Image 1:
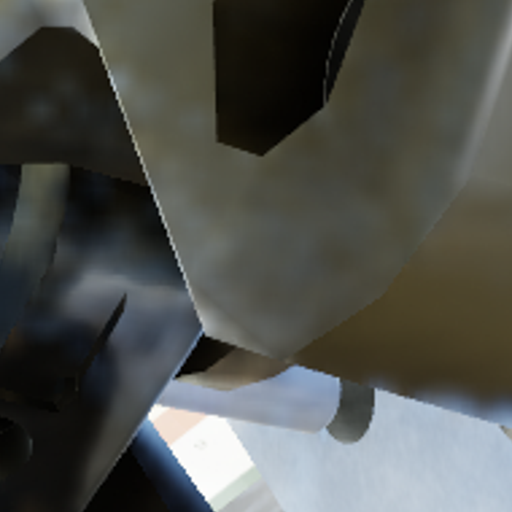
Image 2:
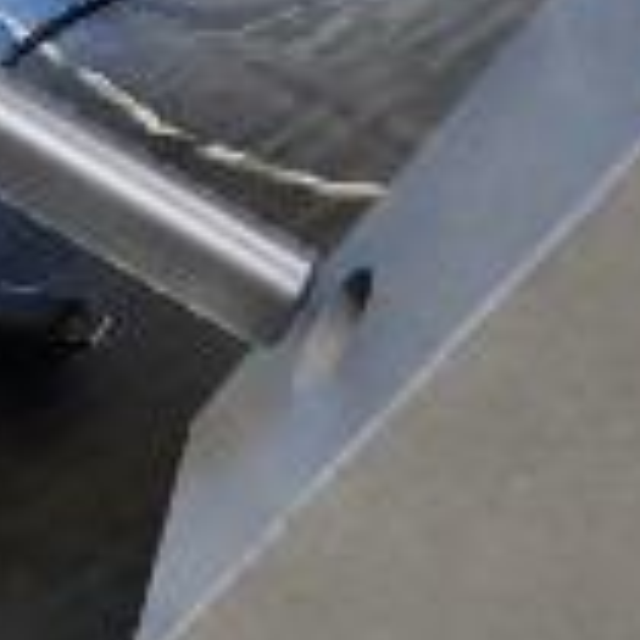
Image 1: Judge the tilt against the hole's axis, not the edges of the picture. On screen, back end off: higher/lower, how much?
Higher, 12°
